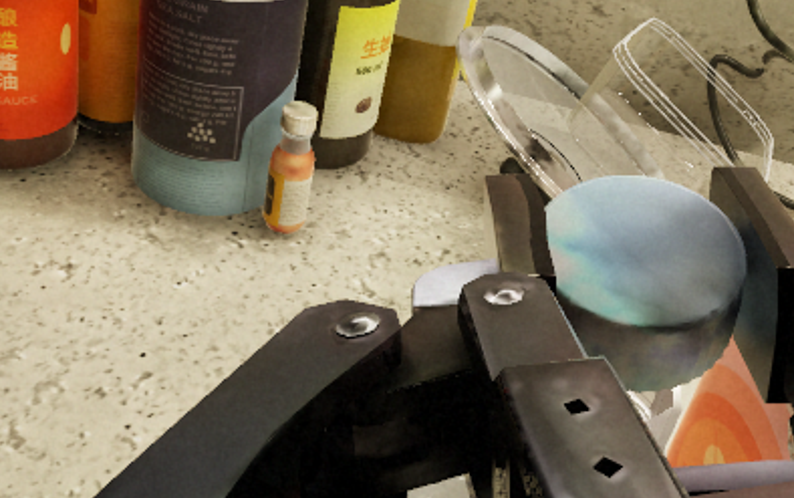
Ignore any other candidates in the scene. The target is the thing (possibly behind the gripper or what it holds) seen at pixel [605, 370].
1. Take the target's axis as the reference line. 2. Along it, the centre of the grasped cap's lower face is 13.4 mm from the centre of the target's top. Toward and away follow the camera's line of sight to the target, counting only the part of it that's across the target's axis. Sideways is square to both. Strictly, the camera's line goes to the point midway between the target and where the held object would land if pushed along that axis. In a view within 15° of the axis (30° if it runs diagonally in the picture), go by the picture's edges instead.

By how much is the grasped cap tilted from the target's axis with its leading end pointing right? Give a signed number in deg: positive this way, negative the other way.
+8
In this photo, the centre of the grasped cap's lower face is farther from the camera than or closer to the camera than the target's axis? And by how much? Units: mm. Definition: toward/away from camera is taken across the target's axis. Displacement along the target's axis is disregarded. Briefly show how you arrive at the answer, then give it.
Leading end at (628, 307), target at (605, 370)
Gap along the axis ≈ 13.4 mm
Pushed straight on, it lands at (604, 368)
Its miss has a component of 1.3 px farther from the camera
Scale that way ≈ 4.03 px/mm
Offset = 1.3 / 4.03 = 0.3 mm
=> farther, 0.3 mm
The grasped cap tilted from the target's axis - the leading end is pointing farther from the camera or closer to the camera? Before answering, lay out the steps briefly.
If it were straight, the grasped cap would be seen about 53° from end-on
It's seen about 41° from end-on
Its tail end leans 53 - 41 = 12° closer to the camera, so its leading end points farther from the camera
=> farther
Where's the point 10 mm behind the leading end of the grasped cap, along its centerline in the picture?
(635, 264)
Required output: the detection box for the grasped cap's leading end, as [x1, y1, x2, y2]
[524, 232, 732, 394]
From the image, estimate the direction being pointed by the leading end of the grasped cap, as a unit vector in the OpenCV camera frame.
[-0.01, 0.74, 0.67]
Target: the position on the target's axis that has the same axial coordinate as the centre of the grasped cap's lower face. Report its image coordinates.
(629, 309)
